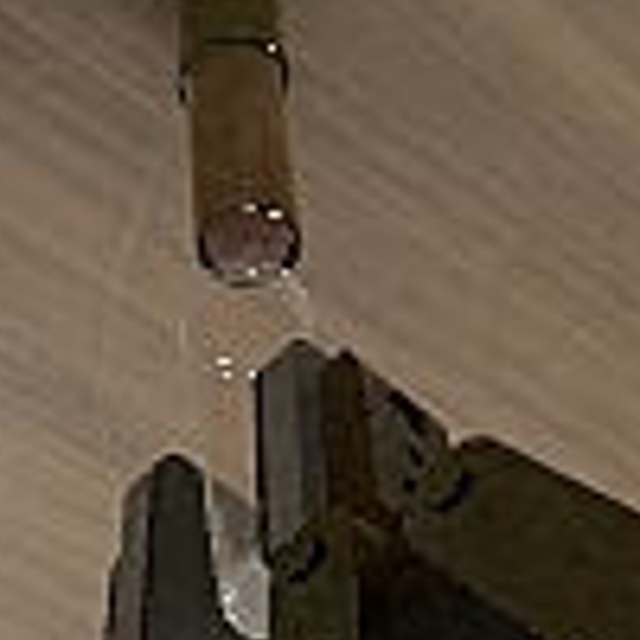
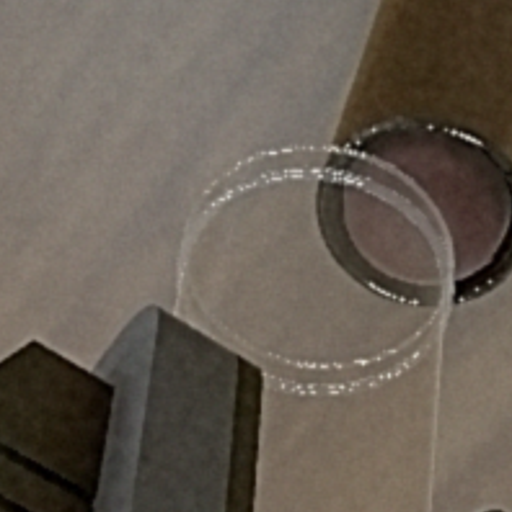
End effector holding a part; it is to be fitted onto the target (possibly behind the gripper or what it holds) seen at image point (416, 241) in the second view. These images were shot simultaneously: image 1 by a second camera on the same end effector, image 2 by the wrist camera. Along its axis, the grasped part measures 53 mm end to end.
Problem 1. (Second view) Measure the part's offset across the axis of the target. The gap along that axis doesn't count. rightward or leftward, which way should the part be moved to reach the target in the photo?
rightward

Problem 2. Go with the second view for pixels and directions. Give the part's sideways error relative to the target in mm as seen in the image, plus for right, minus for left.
-6.0 mm

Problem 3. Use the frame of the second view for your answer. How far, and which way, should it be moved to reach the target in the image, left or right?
6.0 mm right

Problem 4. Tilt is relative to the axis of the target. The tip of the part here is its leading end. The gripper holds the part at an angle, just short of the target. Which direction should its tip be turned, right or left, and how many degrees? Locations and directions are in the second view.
Right, 6 degrees
